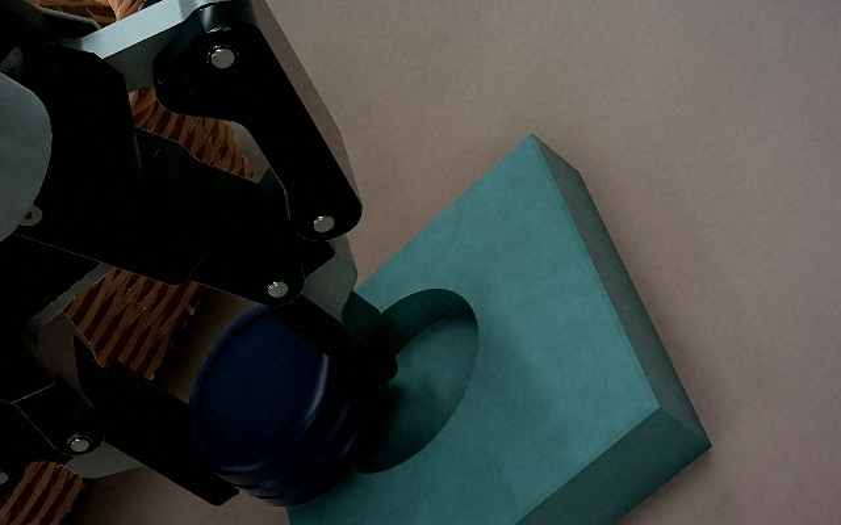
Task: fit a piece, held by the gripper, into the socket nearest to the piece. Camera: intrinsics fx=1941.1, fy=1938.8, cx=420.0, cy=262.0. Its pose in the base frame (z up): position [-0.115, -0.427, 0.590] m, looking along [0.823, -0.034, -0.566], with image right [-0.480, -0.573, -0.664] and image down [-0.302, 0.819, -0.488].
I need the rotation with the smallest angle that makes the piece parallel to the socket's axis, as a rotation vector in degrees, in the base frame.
[-1, 6, 0]

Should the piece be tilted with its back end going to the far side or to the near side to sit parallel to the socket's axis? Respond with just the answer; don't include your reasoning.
Far side

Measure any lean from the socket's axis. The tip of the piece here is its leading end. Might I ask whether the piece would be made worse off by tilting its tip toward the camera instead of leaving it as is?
No

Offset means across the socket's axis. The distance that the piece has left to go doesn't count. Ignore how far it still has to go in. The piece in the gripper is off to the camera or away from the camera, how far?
Away from the camera, 15.0 mm.

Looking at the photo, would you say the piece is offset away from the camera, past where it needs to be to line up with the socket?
Yes

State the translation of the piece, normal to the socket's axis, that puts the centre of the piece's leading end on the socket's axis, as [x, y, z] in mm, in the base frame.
[-14.1, -18.8, 0.0]

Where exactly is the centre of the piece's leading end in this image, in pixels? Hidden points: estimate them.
(312, 417)

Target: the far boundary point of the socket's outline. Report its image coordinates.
(350, 348)

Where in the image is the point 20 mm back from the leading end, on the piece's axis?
(255, 379)

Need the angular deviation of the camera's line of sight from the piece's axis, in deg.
50°

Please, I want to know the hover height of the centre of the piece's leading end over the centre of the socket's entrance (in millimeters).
3.9 mm

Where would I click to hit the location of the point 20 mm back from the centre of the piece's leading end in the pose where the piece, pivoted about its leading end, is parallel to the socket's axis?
(251, 377)

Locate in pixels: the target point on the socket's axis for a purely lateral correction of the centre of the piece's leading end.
(388, 371)

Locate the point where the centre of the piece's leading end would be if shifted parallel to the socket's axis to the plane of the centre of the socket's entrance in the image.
(324, 424)
